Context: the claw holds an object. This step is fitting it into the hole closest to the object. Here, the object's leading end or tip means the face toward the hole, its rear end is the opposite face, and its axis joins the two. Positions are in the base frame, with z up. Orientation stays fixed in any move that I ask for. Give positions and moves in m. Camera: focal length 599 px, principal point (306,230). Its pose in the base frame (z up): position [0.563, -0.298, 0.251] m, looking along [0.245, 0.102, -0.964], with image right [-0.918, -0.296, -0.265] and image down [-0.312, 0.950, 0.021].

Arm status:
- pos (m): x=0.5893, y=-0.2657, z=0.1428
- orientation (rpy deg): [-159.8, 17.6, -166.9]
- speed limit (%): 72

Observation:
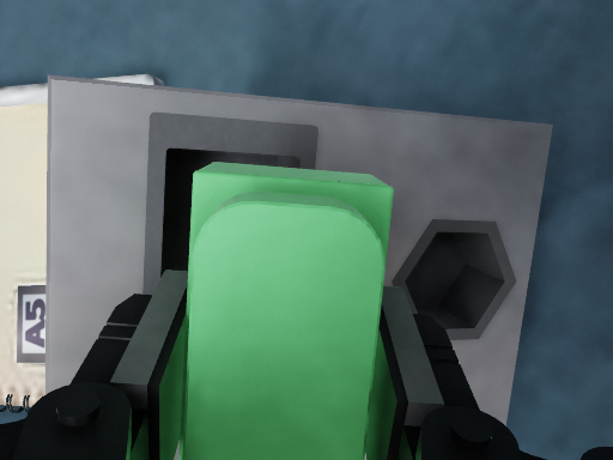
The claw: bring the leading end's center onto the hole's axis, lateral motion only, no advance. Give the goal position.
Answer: x=0.5935, y=-0.2645, z=0.1457

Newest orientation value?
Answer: [-159.8, 17.6, -166.9]

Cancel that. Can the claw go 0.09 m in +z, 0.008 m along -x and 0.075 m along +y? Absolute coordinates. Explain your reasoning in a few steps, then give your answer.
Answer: Now at x=0.5893, y=-0.2657, z=0.1428
Move by x=-0.0080, y=0.0750, z=0.0900
x: 0.5893 - 0.0080 = 0.5813
y: -0.2657 + 0.0750 = -0.1907
z: 0.1428 + 0.0900 = 0.2328
So: x=0.5813, y=-0.1907, z=0.2328
